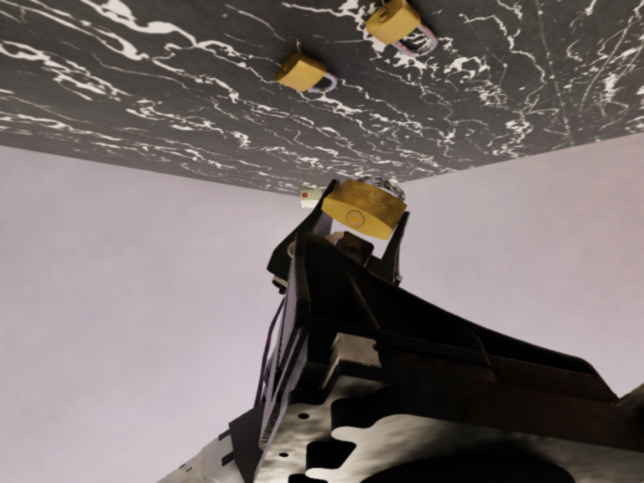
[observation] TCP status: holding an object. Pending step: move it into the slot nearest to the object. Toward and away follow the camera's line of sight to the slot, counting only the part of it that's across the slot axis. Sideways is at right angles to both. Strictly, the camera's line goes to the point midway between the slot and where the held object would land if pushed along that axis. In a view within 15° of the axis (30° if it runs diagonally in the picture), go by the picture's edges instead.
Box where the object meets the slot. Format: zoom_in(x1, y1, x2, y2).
zoom_in(290, 190, 390, 290)
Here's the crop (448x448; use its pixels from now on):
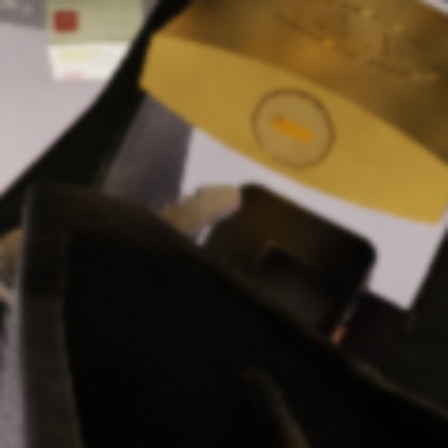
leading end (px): x=234, y=192
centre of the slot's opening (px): x=292, y=129
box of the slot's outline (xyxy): [269, 113, 314, 145]
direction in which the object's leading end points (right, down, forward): [0.56, -0.31, 0.77]
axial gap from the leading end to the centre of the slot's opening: 22 mm
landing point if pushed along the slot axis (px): x=298, y=122
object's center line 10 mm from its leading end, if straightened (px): x=201, y=229
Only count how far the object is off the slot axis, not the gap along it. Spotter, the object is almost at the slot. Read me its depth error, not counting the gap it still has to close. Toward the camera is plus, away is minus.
+2 mm
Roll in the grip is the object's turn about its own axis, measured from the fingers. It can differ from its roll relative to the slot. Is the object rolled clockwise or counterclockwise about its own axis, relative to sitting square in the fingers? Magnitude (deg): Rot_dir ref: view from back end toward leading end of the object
Hard to tell from this view: probably between 1° clockwise and 27° counterclockwise. I'd look again from closer, or from another side.
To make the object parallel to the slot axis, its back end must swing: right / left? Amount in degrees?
right, 11°
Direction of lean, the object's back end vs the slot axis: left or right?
left
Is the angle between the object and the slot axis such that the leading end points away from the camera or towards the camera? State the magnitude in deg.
away, 2°
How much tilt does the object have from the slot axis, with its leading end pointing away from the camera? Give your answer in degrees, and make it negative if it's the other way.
2
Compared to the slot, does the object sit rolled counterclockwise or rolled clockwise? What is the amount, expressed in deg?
Unclear from this view: probably between 0° and 27° counterclockwise. A closer look or another angle would help.
